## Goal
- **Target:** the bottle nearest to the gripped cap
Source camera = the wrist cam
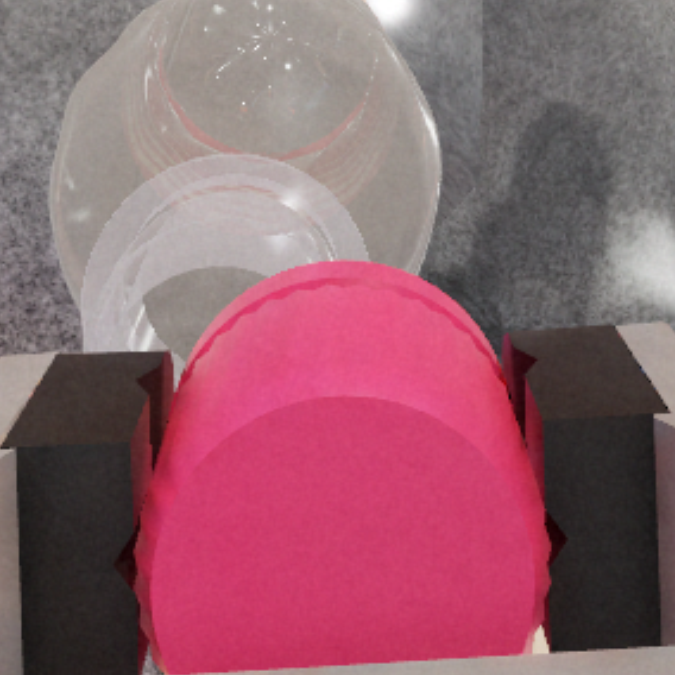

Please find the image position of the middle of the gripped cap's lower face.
(342, 430)
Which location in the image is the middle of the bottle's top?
(217, 380)
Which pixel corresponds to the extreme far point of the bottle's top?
(212, 516)
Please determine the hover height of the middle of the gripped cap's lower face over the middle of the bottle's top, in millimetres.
4.6 mm
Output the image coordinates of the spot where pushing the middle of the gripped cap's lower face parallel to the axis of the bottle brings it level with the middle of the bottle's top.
(339, 403)
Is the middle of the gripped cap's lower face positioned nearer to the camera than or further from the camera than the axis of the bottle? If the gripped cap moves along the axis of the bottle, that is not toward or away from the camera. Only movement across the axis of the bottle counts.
Further
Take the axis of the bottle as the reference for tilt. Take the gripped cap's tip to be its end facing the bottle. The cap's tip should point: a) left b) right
a
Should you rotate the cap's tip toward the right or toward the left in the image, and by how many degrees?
Toward the left, 3°
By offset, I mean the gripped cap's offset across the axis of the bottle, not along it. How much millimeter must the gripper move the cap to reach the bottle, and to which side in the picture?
11.7 mm to the left
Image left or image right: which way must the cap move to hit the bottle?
Image left
